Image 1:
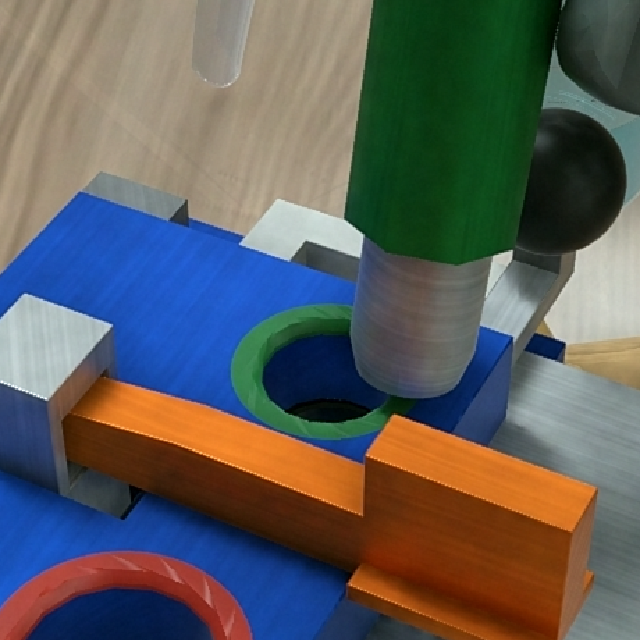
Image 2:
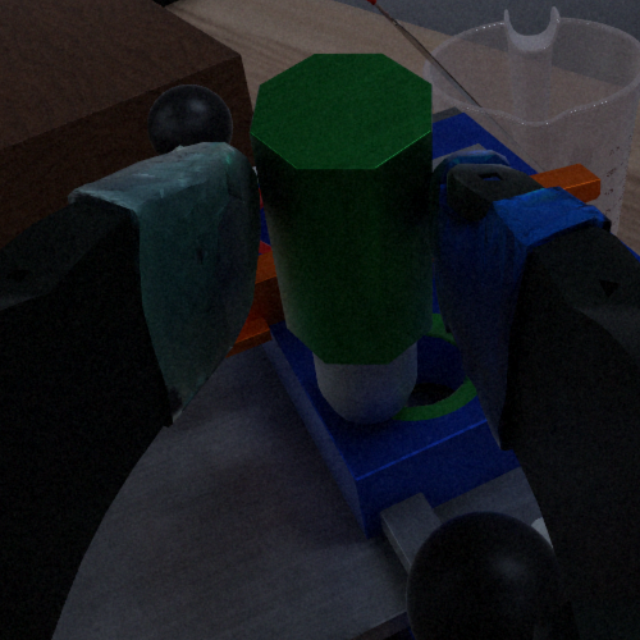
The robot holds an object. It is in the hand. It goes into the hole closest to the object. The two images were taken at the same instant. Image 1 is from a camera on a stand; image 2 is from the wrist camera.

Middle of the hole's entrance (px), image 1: (328, 369)
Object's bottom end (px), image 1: (407, 369)
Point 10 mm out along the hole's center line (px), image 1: (328, 315)
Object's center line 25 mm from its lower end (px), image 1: (434, 209)
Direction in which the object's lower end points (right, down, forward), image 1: [-0.08, 0.82, 0.57]
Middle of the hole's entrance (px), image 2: (415, 363)
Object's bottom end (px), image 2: (368, 388)
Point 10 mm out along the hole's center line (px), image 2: (410, 322)
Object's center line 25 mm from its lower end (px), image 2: (360, 299)
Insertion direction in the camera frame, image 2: [0.11, 0.81, 0.57]
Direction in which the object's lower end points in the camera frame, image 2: [0.04, 0.69, 0.72]
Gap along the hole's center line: 2 mm
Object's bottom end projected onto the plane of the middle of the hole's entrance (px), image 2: (369, 396)
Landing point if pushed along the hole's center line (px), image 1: (407, 380)
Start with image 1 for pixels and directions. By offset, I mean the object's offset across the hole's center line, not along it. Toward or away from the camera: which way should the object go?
Away from the camera
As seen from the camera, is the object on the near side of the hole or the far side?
near
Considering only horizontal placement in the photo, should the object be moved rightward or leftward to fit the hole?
It should be moved leftward.
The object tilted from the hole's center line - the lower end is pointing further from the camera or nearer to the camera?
Nearer
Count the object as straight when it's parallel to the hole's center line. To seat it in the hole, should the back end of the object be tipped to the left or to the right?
left
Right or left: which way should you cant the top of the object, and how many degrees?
Left, 6 degrees
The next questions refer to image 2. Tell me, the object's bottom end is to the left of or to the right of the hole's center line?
Left
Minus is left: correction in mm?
9 mm
